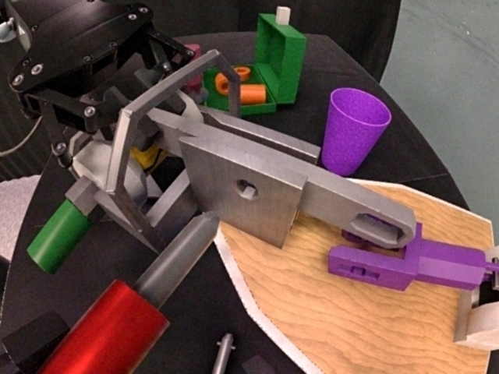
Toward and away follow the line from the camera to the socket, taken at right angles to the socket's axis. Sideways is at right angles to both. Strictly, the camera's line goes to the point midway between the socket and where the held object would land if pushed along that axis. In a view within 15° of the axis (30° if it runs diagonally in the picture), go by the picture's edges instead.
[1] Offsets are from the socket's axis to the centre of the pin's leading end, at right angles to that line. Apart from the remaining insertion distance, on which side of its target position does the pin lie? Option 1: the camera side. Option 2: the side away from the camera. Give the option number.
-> 1
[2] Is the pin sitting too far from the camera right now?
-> No
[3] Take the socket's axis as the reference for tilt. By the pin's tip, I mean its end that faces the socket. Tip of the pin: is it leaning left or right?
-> Right.
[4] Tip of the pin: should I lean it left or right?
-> Left.
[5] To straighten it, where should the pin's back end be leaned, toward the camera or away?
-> It should be leaned away from the camera.
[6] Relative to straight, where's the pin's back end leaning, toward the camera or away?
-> It's leaning toward the camera.
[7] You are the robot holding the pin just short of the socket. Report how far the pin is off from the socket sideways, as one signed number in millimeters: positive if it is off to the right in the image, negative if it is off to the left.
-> -3.9 mm
